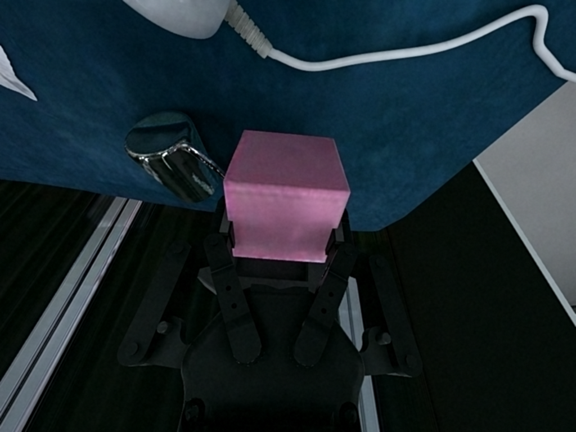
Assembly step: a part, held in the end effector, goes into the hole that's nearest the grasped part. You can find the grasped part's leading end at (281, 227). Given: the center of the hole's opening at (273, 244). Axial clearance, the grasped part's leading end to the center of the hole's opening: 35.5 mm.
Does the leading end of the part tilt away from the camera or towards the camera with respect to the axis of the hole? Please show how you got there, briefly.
If it were straight, the part would be seen about 30° from end-on
It's seen about 43° from end-on
Its rear end leans 43 - 30 = 13° away from the camera, so its leading end points towards the camera
Answer: towards
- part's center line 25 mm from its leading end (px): (283, 205)
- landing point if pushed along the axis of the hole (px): (278, 244)
